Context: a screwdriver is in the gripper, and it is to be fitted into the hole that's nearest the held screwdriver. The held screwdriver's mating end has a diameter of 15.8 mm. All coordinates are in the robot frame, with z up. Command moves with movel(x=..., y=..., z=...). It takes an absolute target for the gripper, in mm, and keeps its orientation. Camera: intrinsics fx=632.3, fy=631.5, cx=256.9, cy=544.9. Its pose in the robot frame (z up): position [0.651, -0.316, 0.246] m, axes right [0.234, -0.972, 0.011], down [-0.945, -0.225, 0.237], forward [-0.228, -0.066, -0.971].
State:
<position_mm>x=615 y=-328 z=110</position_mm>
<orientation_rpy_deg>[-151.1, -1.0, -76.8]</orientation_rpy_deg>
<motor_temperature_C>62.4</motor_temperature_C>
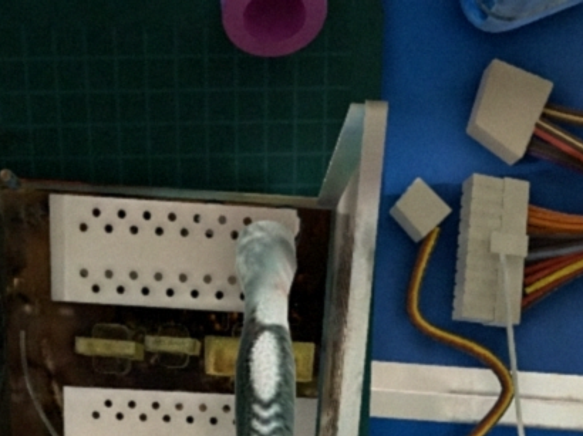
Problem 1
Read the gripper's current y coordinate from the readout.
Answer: -328 mm
